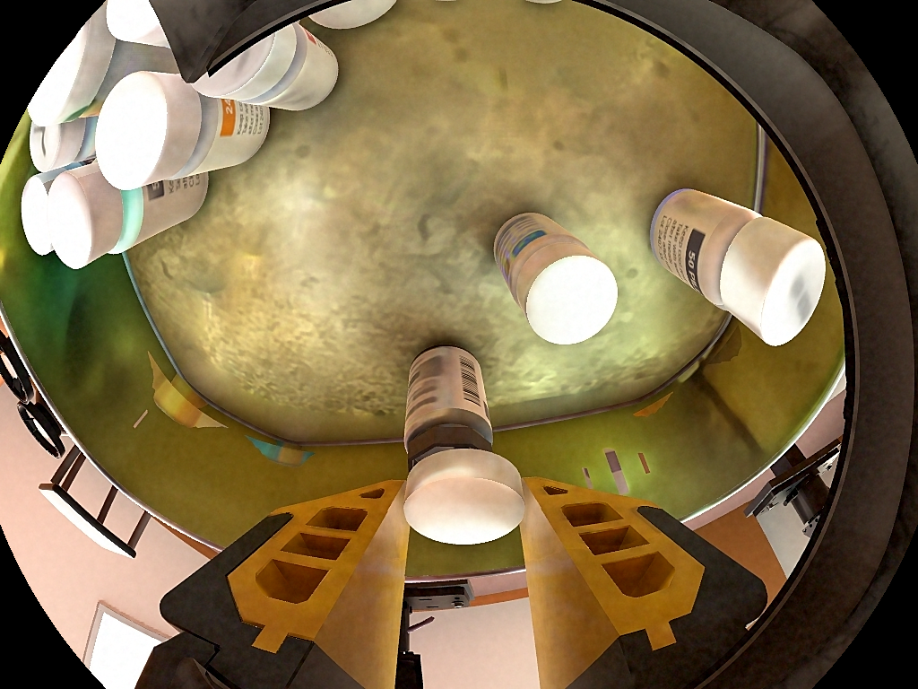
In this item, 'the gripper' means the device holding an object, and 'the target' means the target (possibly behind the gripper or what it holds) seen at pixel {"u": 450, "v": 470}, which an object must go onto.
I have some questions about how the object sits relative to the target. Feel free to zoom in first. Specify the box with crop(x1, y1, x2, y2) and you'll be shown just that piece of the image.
crop(380, 350, 580, 550)
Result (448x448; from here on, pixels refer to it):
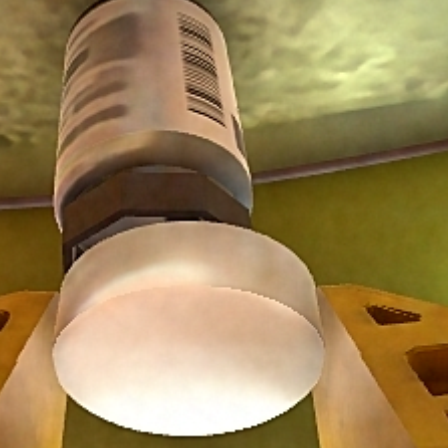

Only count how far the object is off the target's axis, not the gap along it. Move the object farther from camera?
Yes

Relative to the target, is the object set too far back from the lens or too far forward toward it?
Too far forward toward the lens, 2 mm.

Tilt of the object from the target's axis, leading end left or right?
Right

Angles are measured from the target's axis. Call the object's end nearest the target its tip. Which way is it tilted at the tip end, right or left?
right

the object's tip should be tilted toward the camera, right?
yes

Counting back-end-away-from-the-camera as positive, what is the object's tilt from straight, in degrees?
-5.9 degrees
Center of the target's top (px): (156, 269)
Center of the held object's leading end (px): (188, 306)
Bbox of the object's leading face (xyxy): [61, 218, 314, 375]
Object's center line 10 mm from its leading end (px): (188, 369)
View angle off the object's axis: 51.3 deg
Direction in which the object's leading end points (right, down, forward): [0.00, -0.46, 0.89]
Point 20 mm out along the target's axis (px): (164, 397)
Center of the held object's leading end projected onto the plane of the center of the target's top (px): (184, 259)
